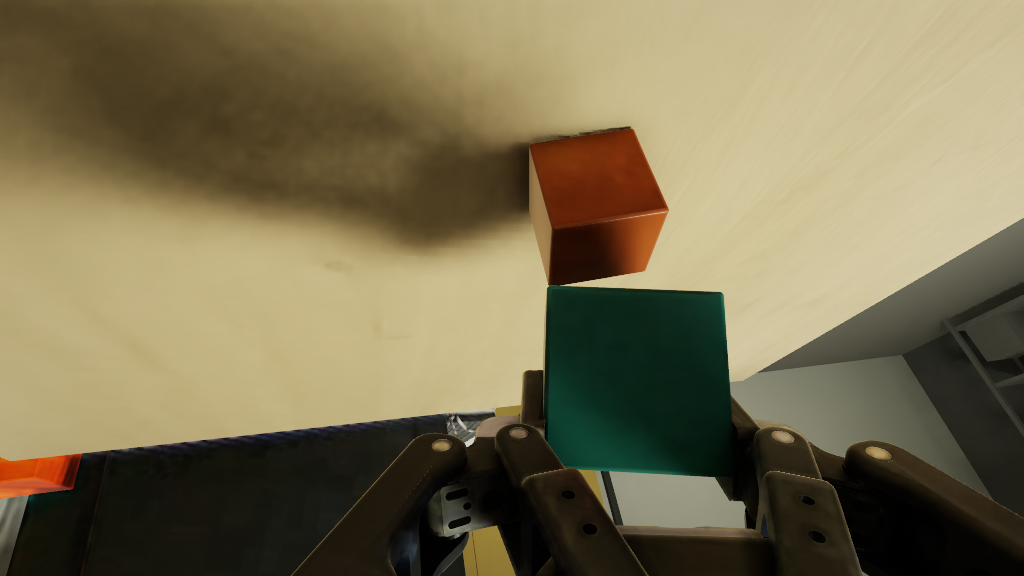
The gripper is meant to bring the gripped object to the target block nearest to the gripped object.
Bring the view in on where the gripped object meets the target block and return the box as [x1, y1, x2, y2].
[430, 180, 800, 550]
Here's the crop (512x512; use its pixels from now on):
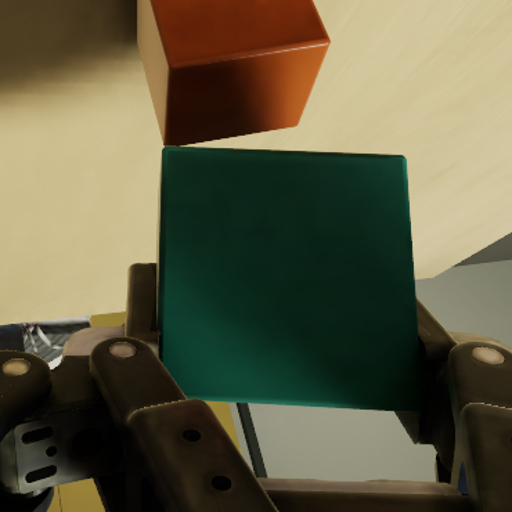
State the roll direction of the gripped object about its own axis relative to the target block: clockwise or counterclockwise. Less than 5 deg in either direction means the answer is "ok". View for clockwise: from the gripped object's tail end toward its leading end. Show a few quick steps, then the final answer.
Across its leading end, its midline runs from (159, 168) to (370, 177)
Matched to the target block, that would run from (159, 168) to (369, 177)
So it's rolled about 2° counterclockwise
So: ok
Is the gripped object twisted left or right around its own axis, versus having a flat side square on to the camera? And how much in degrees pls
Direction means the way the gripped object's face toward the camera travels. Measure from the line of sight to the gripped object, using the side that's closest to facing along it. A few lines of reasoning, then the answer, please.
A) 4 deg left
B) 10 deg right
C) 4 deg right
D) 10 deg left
Across its leading end, its midline runs from (159, 168) to (370, 177)
Square to the camera, that would run from (160, 172) to (375, 173)
So it's rolled about 10° right
So: B
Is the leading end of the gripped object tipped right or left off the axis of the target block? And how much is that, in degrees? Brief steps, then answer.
Leading end at (264, 173)
50 mm back along its center line: (264, 391)
If it were straight, that would be at (333, 385)
The difference has a component of 69.9 px left
At about 4.72 px/mm, that's 69.9 / 4.72 = 14.8 mm
Its tail end leans asin(14.8 / 50) = 17° that way, so its leading end points right
So: right, 17 deg
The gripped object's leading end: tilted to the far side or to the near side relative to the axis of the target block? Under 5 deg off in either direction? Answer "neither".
near side
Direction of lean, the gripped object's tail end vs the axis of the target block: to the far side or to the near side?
far side
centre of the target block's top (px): (241, 101)
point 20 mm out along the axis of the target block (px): (263, 168)
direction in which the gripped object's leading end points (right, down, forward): [0.05, -0.97, 0.24]
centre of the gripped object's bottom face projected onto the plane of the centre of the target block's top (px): (240, 101)
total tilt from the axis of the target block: 21 deg
